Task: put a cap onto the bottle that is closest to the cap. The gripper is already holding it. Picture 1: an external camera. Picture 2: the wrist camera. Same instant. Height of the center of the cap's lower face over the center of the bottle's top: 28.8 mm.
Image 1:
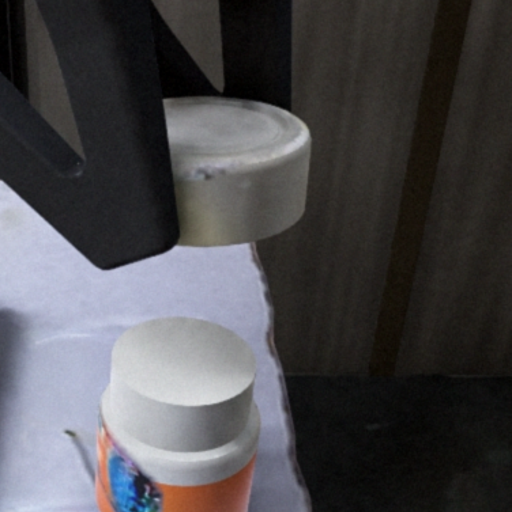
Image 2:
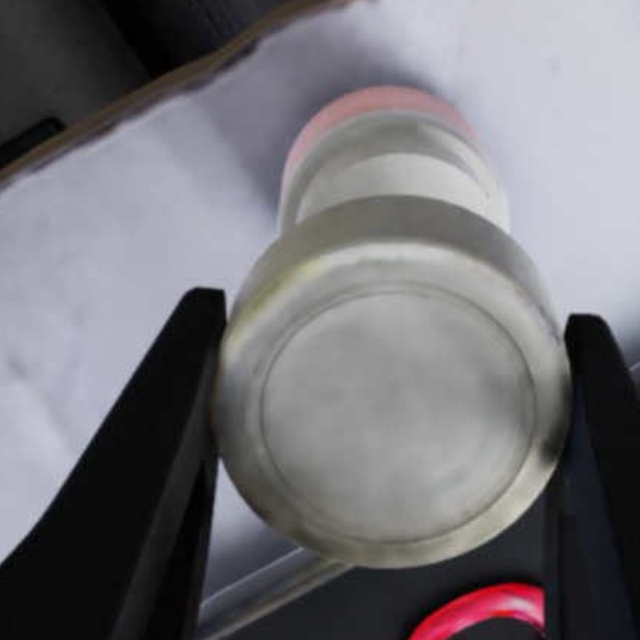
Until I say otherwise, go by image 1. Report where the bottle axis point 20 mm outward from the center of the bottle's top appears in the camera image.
(188, 258)
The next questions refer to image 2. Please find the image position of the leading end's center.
(394, 354)
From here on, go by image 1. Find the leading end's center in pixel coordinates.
(197, 204)
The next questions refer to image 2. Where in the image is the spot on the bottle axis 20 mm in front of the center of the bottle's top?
(409, 321)
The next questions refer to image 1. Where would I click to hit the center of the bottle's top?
(183, 358)
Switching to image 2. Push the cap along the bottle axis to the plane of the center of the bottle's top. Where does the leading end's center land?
(383, 258)
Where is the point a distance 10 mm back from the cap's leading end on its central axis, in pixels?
(391, 405)
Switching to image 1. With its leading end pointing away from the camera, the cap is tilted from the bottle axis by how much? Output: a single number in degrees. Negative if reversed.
-5
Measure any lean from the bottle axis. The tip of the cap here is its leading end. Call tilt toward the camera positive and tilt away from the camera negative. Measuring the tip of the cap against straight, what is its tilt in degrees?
+5°
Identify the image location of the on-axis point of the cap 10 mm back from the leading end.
(198, 142)
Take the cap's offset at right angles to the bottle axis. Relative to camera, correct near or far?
Near
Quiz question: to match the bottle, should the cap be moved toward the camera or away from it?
Toward it
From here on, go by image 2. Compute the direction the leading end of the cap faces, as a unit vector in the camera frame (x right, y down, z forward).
[-0.04, -0.35, 0.94]
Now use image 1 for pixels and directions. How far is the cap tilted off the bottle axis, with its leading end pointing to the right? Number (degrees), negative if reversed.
3
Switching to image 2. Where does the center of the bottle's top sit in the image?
(400, 259)
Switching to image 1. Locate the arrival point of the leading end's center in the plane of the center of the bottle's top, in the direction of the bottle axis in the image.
(189, 353)
